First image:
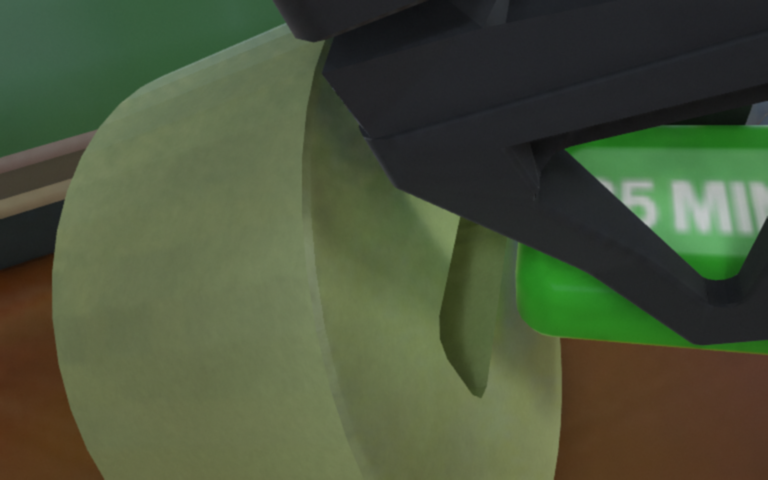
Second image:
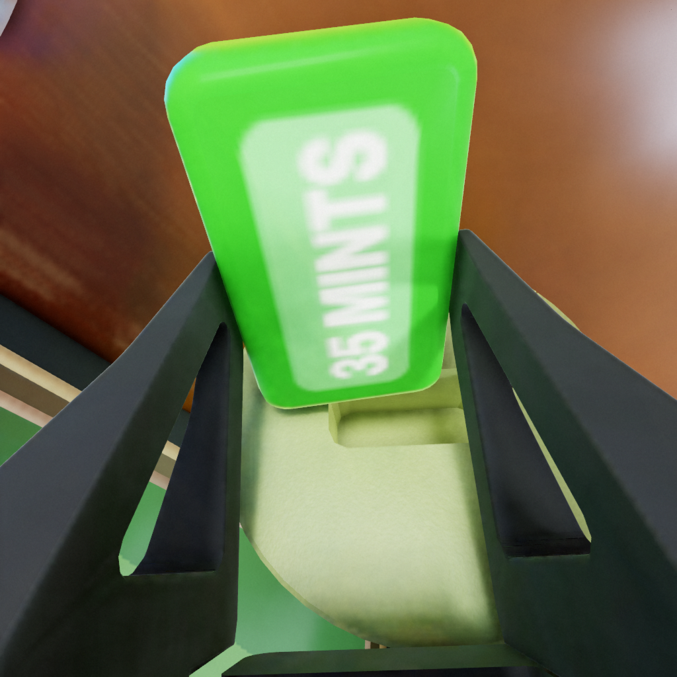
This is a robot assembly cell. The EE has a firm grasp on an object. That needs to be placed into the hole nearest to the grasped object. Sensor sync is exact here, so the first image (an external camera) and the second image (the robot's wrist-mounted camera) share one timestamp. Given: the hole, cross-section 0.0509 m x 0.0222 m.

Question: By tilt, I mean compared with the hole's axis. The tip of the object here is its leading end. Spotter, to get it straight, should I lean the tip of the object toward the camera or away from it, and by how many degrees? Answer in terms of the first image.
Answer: Away from the camera, 14°
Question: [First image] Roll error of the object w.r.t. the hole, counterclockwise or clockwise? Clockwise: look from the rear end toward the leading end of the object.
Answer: counterclockwise
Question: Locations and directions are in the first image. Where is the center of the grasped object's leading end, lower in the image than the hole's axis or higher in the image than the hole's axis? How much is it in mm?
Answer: higher, 7.8 mm
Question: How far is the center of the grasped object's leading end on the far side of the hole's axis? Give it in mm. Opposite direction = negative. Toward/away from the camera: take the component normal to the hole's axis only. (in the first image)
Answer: 18.3
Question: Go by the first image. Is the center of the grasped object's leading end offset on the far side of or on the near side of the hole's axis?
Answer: far side
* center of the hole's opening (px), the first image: (478, 269)
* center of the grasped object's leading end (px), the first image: (521, 224)
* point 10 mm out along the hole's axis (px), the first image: (526, 261)
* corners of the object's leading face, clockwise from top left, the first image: (527, 129), (527, 181), (514, 326), (513, 280)
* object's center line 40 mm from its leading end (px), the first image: (718, 232)
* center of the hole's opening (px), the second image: (416, 406)
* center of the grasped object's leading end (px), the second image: (350, 380)
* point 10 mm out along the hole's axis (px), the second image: (420, 393)
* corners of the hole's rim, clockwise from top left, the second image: (327, 375), (498, 366), (516, 440), (329, 448)
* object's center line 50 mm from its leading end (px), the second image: (333, 216)
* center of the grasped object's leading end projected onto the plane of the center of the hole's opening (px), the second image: (351, 386)
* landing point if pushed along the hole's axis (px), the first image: (500, 228)
